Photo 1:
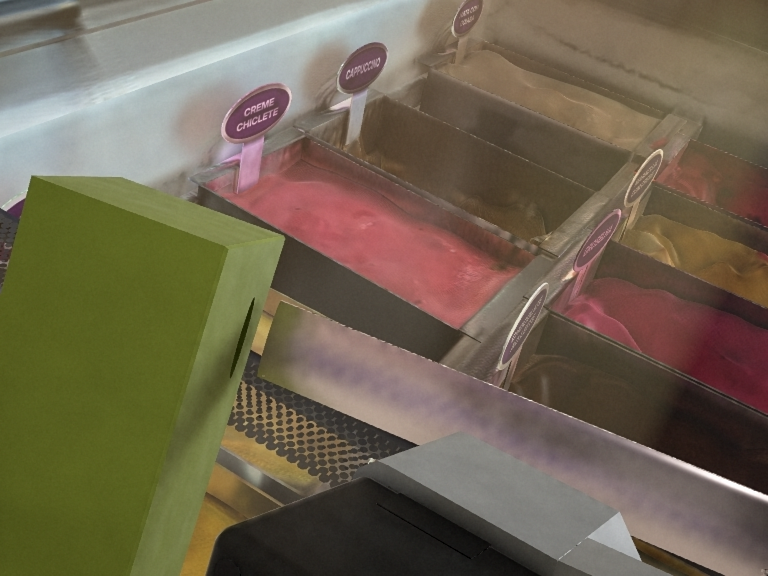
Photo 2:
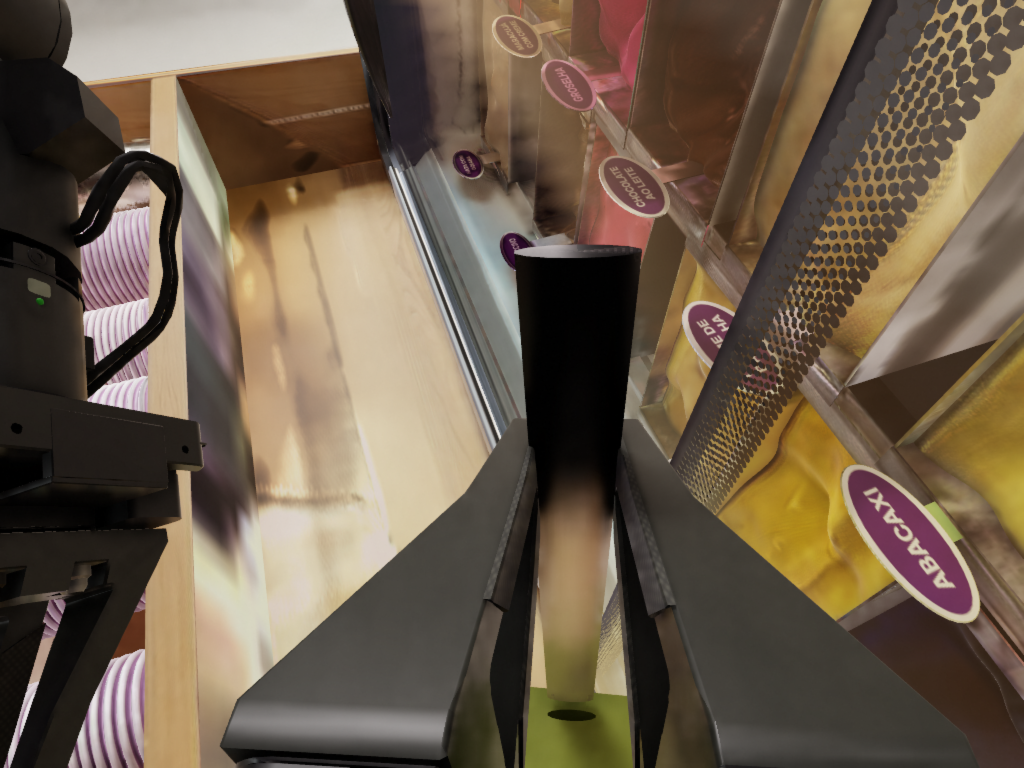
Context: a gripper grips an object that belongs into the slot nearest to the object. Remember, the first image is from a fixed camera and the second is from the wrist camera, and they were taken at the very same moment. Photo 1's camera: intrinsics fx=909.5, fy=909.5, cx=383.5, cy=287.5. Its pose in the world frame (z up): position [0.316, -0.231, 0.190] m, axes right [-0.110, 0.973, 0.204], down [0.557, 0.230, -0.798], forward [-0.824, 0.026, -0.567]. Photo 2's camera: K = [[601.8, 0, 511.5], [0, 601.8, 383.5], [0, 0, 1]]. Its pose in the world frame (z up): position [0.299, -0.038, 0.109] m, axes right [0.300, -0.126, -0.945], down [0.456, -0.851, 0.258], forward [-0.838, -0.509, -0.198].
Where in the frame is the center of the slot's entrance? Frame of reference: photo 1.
[242, 338]
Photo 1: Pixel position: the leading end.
[269, 338]
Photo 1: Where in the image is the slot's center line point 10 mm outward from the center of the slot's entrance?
[289, 356]
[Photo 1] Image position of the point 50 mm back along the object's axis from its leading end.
[506, 436]
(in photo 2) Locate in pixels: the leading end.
[570, 697]
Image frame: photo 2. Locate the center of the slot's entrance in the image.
[571, 715]
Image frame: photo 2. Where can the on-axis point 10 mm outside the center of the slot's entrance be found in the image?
[571, 704]
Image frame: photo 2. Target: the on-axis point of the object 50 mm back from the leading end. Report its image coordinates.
[571, 646]
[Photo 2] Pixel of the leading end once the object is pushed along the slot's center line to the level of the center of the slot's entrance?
[570, 701]
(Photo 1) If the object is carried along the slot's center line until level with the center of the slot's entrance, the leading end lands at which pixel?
[250, 331]
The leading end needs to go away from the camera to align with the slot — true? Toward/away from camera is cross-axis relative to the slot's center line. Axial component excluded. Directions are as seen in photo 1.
no
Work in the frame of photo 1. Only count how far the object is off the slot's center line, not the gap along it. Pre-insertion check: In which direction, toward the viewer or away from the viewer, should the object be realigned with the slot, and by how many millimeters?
Toward the viewer, 4.2 mm
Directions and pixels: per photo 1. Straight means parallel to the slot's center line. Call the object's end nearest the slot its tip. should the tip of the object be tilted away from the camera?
no
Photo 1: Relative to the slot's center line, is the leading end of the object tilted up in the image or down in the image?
up
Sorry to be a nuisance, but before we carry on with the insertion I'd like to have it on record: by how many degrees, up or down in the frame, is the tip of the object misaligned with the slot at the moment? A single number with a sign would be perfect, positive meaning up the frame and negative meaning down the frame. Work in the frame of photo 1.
+2°
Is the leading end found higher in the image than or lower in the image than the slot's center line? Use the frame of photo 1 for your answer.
higher
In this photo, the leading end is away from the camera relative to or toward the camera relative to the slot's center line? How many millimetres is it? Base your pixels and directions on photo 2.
away, 4.5 mm
